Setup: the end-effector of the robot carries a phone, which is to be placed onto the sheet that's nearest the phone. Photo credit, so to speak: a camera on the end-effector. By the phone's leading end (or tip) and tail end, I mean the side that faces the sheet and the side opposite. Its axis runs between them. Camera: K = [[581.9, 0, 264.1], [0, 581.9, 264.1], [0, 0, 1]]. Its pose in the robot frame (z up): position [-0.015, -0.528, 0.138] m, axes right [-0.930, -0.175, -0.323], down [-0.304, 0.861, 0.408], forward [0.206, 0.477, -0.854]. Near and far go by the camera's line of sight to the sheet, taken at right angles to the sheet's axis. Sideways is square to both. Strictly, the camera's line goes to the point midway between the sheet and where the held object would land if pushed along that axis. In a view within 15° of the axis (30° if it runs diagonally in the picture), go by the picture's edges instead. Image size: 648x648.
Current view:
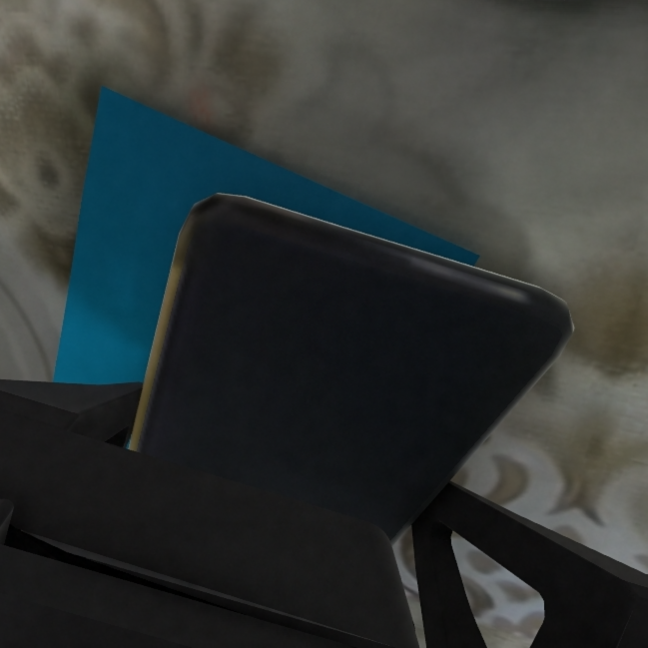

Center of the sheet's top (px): [205, 378]
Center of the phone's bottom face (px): [276, 466]
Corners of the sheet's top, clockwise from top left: [99, 84], [483, 254], [280, 589], [36, 453]
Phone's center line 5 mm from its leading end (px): [274, 481]
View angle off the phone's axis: 53°
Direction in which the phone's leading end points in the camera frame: [0.14, -0.55, 0.82]
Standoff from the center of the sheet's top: 13 mm
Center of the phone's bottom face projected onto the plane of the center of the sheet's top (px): [290, 436]

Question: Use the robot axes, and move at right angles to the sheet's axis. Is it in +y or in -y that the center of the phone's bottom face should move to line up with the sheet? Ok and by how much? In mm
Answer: -y, 10 mm

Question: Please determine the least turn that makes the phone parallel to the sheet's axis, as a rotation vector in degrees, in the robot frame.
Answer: [6, 12, 0]

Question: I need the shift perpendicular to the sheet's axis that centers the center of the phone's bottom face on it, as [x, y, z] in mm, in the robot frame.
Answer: [30.3, -9.5, 0.0]

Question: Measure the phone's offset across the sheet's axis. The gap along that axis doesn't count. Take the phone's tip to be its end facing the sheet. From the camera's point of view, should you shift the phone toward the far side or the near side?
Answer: The near side

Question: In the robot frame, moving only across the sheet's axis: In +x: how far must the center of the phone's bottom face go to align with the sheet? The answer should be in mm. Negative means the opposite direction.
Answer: 30

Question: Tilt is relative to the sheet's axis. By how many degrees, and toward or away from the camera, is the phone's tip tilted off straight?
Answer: 3 degrees, toward the camera.

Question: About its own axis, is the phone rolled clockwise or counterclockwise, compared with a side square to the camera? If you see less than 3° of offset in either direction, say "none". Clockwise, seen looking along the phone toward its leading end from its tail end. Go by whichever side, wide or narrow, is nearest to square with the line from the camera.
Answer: Clockwise

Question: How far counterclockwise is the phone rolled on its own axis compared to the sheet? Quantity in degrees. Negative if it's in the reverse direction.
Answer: 1

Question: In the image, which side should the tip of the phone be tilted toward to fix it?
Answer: Right

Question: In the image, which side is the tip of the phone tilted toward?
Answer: Left
